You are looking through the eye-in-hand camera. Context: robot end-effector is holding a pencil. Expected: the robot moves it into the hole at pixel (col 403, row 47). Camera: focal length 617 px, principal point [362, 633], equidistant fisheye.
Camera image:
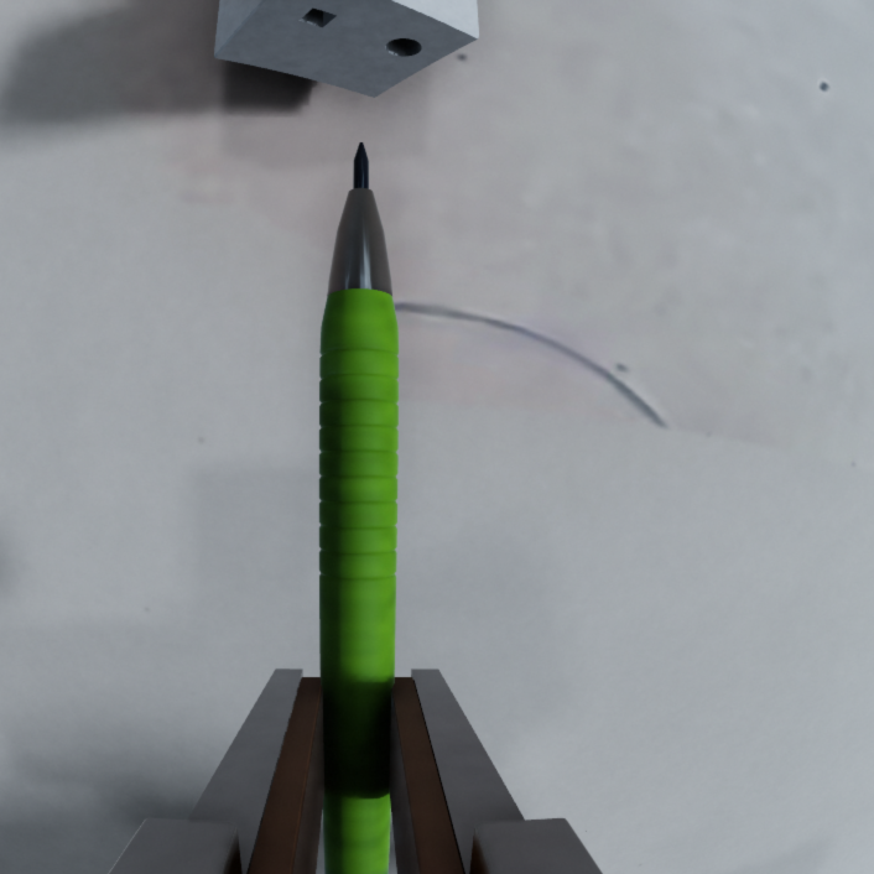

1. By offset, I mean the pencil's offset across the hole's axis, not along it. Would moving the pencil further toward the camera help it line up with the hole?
No
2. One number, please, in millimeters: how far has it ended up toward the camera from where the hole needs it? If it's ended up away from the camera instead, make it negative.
+2 mm
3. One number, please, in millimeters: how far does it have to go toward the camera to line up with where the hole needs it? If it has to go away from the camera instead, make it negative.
-2 mm
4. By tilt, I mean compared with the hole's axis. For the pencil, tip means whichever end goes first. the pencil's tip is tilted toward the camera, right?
no
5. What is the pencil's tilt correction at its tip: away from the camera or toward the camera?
The tip needs 5° toward the camera.
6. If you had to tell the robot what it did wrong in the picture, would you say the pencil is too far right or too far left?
I'd say it's too far left.
